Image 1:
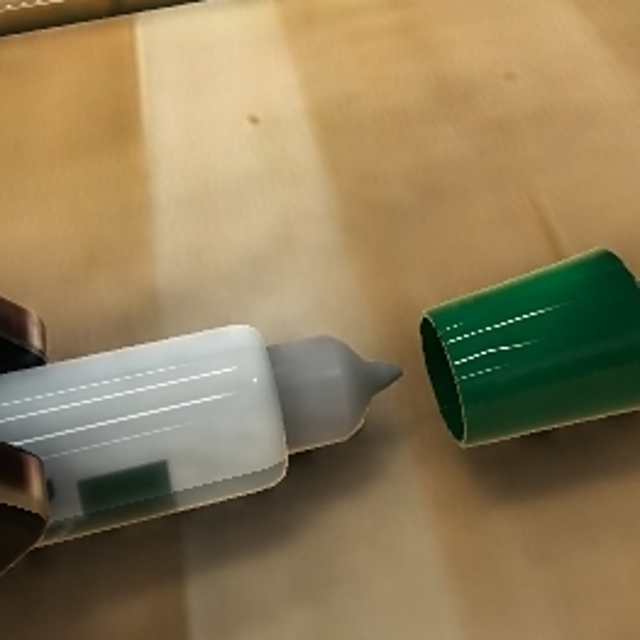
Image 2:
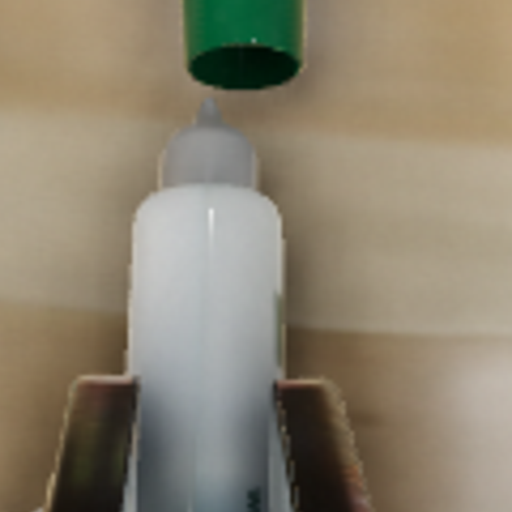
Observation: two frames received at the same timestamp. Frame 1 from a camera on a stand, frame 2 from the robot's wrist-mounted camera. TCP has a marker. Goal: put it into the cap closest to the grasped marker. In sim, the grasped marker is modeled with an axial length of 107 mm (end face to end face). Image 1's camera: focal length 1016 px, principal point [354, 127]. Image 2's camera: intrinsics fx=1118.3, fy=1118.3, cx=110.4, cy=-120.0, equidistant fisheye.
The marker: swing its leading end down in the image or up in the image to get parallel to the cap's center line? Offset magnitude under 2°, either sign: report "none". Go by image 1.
up
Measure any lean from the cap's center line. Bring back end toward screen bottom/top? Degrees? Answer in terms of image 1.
Toward screen bottom, 3°
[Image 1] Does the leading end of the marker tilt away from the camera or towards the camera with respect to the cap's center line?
away
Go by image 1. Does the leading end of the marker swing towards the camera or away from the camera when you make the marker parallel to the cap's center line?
towards
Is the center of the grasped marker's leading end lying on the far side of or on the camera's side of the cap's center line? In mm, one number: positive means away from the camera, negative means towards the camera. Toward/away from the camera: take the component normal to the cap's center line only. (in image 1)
4.4
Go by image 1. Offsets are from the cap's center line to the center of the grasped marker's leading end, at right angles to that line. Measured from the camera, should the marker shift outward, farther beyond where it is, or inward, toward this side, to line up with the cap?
Inward
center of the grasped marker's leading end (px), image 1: [401, 370]
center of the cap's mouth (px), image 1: [441, 378]
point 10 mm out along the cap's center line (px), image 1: [353, 404]
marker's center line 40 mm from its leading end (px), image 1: [35, 454]
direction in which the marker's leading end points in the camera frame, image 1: [0.96, -0.16, 0.23]
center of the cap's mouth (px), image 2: [243, 68]
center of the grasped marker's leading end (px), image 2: [209, 98]
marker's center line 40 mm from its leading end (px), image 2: [203, 410]
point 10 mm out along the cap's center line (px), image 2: [243, 142]
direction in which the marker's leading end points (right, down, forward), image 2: [0.05, -0.78, 0.63]
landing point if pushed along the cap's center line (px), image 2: [209, 75]
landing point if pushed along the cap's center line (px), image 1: [429, 362]
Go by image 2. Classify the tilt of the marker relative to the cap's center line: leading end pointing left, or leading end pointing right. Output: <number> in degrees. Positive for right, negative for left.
0
